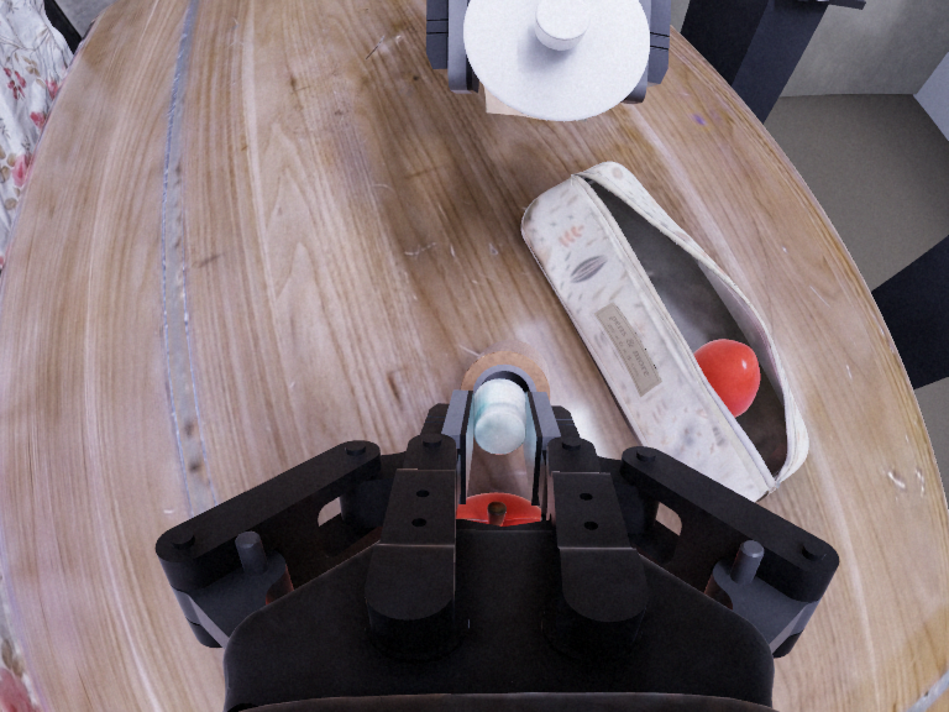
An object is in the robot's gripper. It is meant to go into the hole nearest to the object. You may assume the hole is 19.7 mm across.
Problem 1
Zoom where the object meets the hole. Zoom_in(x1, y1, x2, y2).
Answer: zoom_in(450, 340, 580, 470)
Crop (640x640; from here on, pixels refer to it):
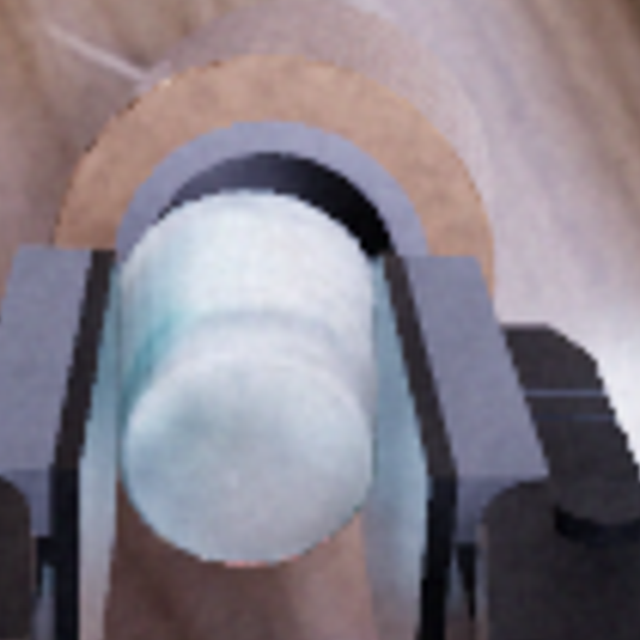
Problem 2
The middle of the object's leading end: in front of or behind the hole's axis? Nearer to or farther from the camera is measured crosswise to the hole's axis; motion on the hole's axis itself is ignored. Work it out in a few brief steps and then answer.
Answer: Leading end at [246, 311], hole at [270, 278]
Gap along the axis ≈ 15.3 mm
Pushed straight in, it lands at [265, 257]
Its miss has a component of 17.9 px toward the viewer
Scale that way ≈ 12.62 px/mm
Offset = 17.9 / 12.62 = 1.4 mm
Answer: In front
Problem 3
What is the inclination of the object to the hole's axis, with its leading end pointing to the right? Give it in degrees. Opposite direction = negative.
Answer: -9
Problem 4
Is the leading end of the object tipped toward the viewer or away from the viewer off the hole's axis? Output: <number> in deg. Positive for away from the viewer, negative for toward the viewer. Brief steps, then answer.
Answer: Leading end at [246, 311]
10 mm back along its center line: [247, 383]
If it were straight, that would be at [232, 351]
The difference has a component of 27.4 px away from the viewer
At about 14.44 px/mm, that's 27.4 / 14.44 = 1.9 mm
Its tail end leans asin(1.9 / 10) = 11° that way, so its leading end points toward the viewer
Answer: -11
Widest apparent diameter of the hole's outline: 256 px
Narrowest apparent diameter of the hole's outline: 246 px
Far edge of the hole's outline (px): [230, 394]
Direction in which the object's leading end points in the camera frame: [0.04, -0.39, 0.92]
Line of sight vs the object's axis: 29 deg
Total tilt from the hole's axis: 14 deg
